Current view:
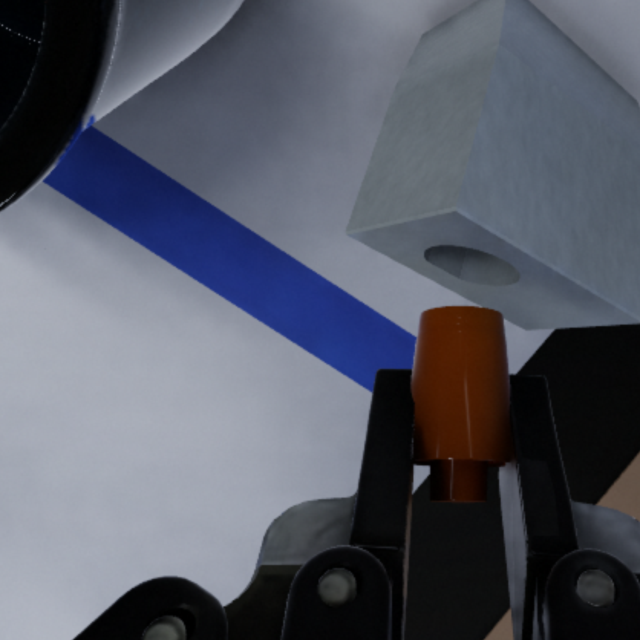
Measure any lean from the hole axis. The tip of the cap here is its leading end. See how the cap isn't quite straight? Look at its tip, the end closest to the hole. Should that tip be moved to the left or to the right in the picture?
Right
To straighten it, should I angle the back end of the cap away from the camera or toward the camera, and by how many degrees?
Toward the camera, 2.7 degrees
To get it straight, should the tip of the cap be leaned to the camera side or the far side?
Lean it 2.7° to the far side.
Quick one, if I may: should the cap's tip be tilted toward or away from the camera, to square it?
Away
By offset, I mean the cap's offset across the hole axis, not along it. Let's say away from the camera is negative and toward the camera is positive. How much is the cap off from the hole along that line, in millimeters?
+3.0 mm
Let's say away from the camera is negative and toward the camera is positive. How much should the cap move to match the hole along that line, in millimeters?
-3.0 mm
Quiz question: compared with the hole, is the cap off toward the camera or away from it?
Toward it
